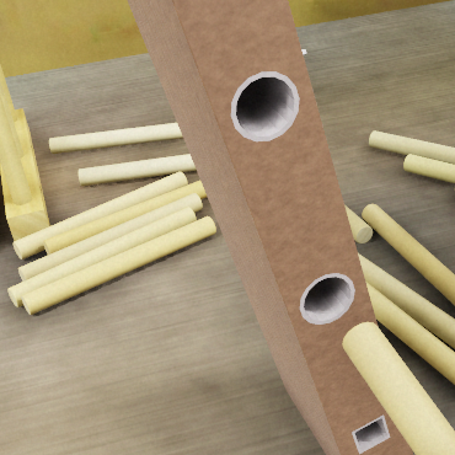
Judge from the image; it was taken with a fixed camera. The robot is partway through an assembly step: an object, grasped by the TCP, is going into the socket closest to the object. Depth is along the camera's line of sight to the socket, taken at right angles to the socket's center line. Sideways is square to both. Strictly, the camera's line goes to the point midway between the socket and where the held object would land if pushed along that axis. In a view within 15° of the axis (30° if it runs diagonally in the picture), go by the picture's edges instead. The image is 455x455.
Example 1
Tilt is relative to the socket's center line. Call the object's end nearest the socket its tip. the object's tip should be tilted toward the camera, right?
no
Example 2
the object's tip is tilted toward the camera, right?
yes
